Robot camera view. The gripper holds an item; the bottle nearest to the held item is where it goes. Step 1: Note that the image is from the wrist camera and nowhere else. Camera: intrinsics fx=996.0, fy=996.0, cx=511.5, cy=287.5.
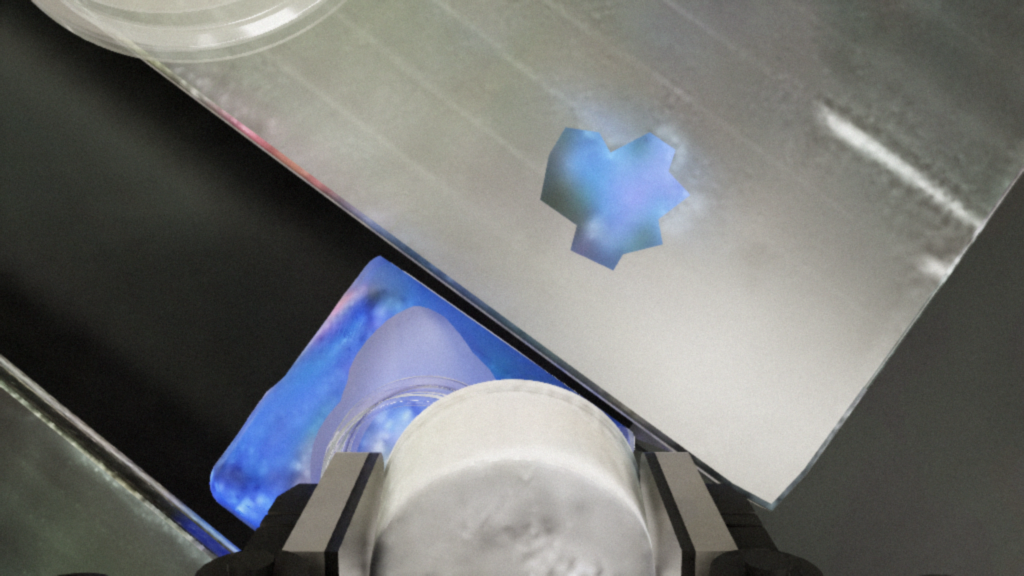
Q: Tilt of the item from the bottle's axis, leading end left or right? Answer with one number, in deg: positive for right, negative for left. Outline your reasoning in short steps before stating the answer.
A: Leading end at (511, 498)
20 mm back along its center line: (512, 572)
If it were straight, that would be at (511, 513)
The difference has a component of 1.3 px right
At about 7.29 px/mm, that's 1.3 / 7.29 = 0.2 mm
Its back end leans asin(0.2 / 20) = 1° that way, so its leading end points left
Answer: -1

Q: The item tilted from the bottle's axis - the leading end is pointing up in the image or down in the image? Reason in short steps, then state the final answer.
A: Leading end at (511, 498)
20 mm back along its center line: (512, 572)
If it were straight, that would be at (511, 513)
The difference has a component of 60.5 px down in the image
At about 7.44 px/mm, that's 60.5 / 7.44 = 8.1 mm
Its back end leans asin(8.1 / 20) = 24° that way, so its leading end points up in the image
Answer: up

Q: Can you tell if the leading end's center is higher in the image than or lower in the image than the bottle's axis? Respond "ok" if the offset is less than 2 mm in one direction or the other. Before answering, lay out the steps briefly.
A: Leading end at (511, 498), bottle at (415, 489)
Gap along the axis ≈ 19.5 mm
Pushed straight on, it lands at (511, 486)
Its miss has a component of 2.5 px up in the image
Scale that way ≈ 5.77 px/mm
Offset = 2.5 / 5.77 = 0.4 mm
Answer: ok
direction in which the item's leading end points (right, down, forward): [-0.01, -0.31, 0.95]
